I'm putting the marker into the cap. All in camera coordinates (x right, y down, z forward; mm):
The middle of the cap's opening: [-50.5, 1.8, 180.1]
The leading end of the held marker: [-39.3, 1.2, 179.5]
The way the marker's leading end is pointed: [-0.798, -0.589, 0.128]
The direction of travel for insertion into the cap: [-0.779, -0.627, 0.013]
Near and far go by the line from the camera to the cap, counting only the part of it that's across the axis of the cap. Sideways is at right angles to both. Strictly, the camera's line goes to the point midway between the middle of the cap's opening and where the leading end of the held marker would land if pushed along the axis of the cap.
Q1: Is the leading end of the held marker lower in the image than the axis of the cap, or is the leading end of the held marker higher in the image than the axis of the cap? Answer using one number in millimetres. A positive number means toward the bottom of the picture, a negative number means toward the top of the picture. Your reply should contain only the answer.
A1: -7.3

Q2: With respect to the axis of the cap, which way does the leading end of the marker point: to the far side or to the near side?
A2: Far side

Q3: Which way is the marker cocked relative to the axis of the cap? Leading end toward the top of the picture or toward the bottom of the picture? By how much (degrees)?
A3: 1° down

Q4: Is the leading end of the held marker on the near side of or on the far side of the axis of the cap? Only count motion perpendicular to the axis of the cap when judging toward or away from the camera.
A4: Near side
